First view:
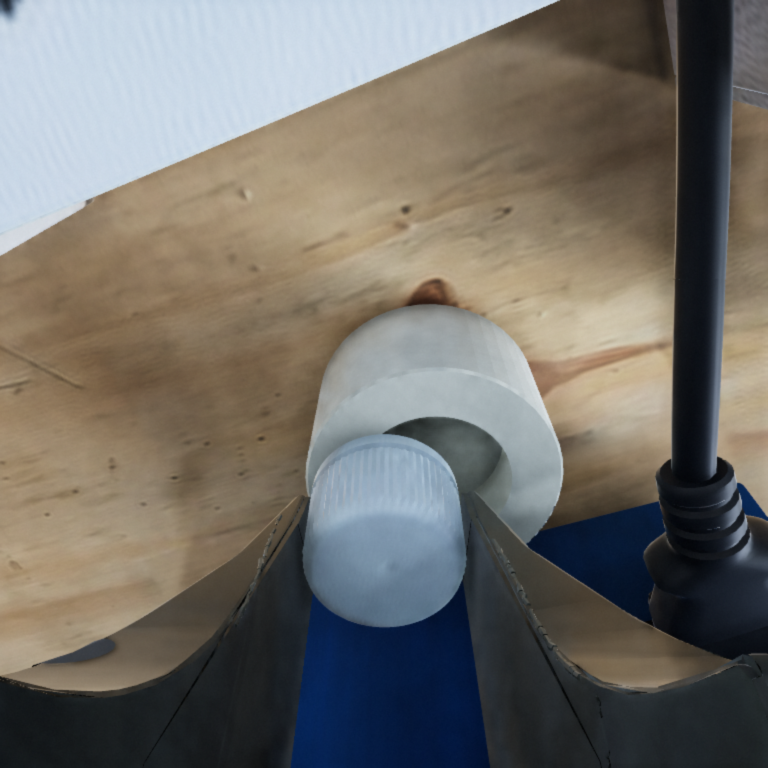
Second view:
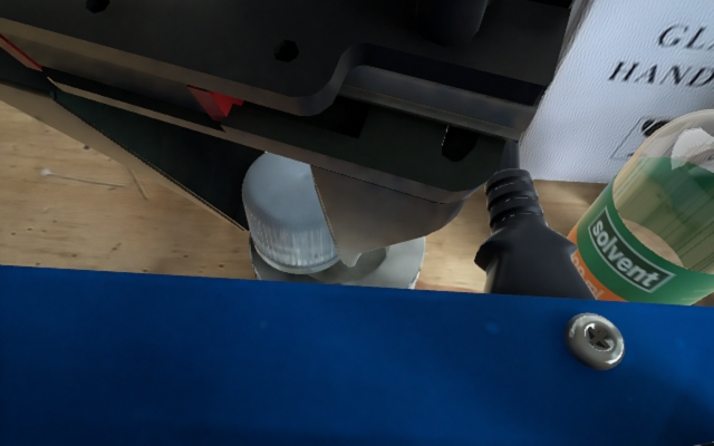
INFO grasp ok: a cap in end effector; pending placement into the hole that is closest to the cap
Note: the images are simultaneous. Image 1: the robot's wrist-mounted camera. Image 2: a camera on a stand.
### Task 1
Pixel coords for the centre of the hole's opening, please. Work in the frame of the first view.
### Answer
(433,483)
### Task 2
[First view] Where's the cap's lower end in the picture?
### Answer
(384,496)
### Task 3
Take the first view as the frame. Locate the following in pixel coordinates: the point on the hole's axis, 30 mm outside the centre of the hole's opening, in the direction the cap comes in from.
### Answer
(443,584)
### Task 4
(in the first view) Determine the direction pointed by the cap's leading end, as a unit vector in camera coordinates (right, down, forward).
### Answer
[0.01, -0.45, 0.89]
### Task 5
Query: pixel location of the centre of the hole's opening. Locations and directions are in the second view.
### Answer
(338,234)
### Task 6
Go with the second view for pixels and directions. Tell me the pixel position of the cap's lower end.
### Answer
(303,229)
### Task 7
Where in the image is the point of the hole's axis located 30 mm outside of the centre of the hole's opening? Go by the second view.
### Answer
(338,172)
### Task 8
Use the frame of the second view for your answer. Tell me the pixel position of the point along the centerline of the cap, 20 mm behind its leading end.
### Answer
(299,189)
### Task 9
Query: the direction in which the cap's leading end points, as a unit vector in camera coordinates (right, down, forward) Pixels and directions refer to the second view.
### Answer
[-0.05, 0.57, 0.82]
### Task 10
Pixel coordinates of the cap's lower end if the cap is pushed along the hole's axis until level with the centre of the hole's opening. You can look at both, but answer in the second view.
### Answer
(303,230)
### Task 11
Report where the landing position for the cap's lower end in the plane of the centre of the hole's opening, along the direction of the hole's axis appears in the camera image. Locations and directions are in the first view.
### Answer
(384,494)
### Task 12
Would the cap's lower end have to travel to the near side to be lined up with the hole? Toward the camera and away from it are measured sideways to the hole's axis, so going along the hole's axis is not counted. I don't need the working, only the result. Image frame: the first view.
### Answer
yes
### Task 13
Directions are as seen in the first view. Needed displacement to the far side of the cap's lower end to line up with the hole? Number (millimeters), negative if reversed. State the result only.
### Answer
-3
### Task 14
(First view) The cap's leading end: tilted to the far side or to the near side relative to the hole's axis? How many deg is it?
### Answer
far side, 1°
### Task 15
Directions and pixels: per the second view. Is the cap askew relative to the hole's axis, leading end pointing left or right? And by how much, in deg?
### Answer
left, 1°
